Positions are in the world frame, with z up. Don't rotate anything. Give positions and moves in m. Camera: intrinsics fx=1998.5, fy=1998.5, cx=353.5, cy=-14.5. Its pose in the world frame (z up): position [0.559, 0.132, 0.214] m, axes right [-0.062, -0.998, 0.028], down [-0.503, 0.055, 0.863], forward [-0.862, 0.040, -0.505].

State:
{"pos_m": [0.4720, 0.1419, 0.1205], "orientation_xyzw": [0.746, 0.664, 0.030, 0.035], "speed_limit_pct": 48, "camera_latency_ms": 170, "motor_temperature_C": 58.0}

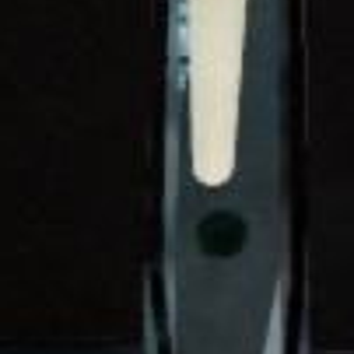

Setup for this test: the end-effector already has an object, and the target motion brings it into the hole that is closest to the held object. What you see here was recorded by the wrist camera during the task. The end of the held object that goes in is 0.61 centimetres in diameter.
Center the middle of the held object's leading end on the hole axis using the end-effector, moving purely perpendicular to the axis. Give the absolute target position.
[0.4720, 0.1418, 0.1184]
